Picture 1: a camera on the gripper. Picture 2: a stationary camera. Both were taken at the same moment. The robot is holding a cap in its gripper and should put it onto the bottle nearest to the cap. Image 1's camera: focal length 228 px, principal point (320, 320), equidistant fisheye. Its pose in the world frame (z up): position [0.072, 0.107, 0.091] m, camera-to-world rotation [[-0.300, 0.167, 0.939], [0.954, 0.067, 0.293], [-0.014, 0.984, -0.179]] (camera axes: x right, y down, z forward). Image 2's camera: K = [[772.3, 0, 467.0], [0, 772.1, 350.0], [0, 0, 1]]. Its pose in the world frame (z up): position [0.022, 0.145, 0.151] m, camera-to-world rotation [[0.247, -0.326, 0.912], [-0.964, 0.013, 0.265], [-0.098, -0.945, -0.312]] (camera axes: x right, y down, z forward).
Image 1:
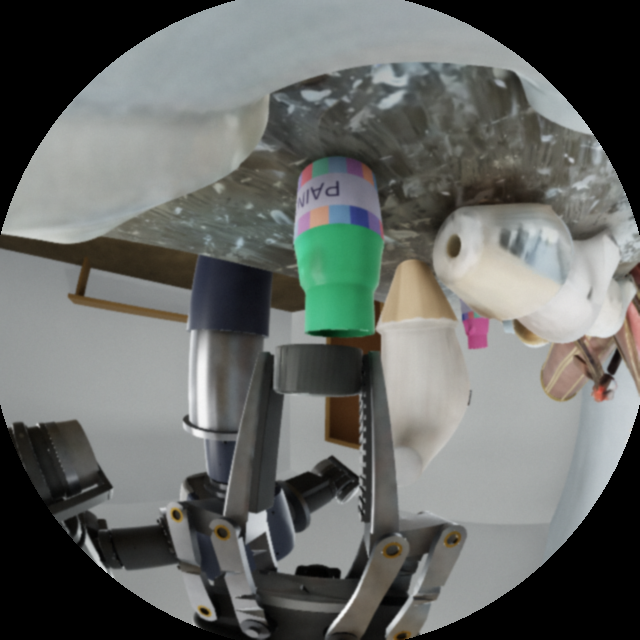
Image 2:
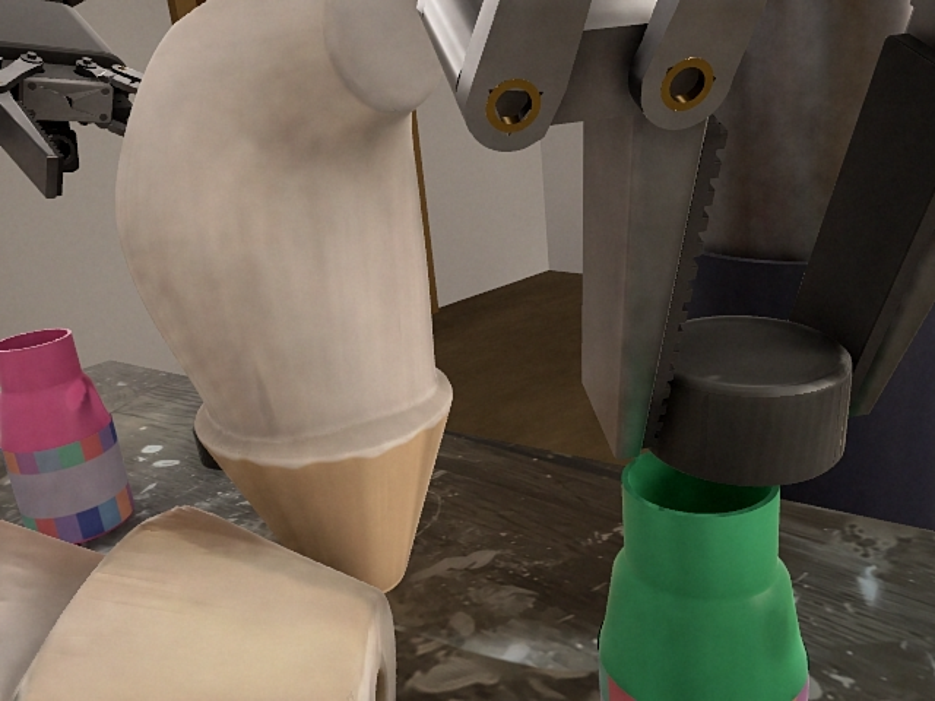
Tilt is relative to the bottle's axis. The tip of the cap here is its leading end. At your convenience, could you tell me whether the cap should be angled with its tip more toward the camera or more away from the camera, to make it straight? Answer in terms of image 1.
Toward
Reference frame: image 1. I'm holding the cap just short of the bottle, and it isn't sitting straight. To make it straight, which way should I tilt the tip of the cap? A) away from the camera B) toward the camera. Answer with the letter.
B
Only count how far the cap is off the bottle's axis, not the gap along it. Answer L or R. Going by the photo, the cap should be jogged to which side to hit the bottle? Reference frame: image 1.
R
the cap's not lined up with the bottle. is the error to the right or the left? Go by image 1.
to the left
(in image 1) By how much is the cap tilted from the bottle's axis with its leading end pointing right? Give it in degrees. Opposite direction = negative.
1
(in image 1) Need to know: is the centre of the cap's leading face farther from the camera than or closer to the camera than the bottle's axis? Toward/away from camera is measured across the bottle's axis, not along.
Farther
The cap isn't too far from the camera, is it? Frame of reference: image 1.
Yes, it is.
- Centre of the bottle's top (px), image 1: (339, 333)
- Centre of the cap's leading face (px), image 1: (318, 350)
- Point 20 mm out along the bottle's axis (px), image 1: (339, 384)
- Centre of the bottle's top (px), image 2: (698, 477)
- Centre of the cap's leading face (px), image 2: (738, 434)
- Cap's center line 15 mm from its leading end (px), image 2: (742, 360)
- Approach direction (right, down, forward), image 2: [0.10, 0.95, 0.31]
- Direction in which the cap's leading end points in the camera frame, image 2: [0.08, 0.92, 0.38]
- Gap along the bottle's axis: 0.66 cm
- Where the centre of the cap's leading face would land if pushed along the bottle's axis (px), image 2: (737, 466)
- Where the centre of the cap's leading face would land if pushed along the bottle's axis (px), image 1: (318, 334)
